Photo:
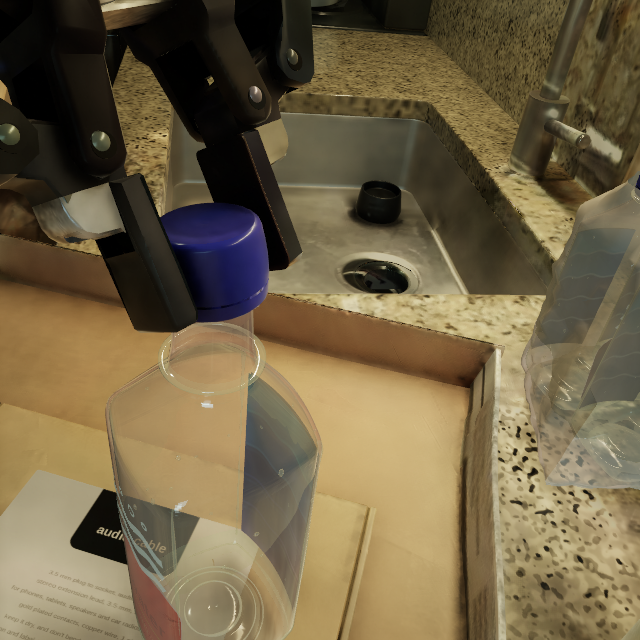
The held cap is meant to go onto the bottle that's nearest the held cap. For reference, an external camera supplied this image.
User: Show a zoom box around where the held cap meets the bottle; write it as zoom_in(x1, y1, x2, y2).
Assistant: zoom_in(130, 190, 310, 370)
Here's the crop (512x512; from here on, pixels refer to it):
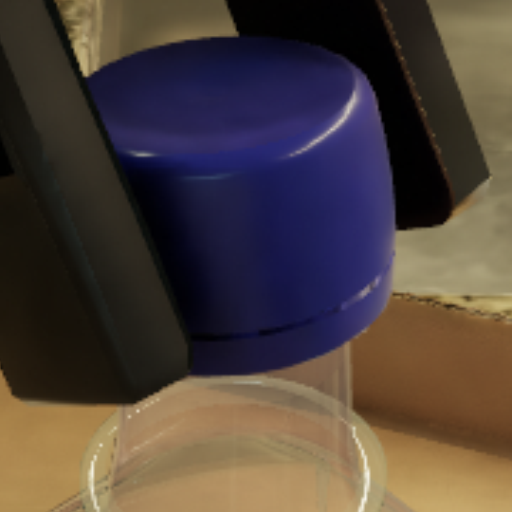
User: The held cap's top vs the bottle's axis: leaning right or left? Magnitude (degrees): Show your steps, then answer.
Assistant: Bottom at [241, 296]
20 mm back along its center line: [216, 108]
If it were straight, that would be at [241, 117]
The difference has a component of 25.0 px left
At about 11.18 px/mm, that's 25.0 / 11.18 = 2.2 mm
Its top leans asin(2.2 / 20) = 6° that way, so its bottom points right
Final answer: left, 6°
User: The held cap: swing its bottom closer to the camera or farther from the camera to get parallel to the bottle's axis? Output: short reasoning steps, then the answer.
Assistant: Bottom at [241, 296]
20 mm back along its center line: [216, 108]
If it were straight, that would be at [241, 117]
The difference has a component of 11.0 px farther from the camera
At about 5.62 px/mm, that's 11.0 / 5.62 = 2.0 mm
Its top leans asin(2.0 / 20) = 6° that way, so its bottom points closer to the camera
Final answer: farther
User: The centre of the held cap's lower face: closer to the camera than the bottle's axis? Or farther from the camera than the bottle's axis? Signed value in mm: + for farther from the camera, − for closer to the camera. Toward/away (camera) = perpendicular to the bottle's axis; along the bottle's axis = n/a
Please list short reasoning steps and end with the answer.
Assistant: Bottom at [241, 296], bottle at [235, 332]
Gap along the axis ≈ 4.7 mm
Pushed straight on, it lands at [241, 334]
Its miss has a component of 2.8 px closer to the camera
Scale that way ≈ 6.11 px/mm
Offset = 2.8 / 6.11 = 0.5 mm
Final answer: -0.5
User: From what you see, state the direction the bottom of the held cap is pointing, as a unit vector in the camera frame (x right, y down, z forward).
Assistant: [0.02, 0.84, 0.55]
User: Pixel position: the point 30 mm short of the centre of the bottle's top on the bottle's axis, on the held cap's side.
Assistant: [235, 62]
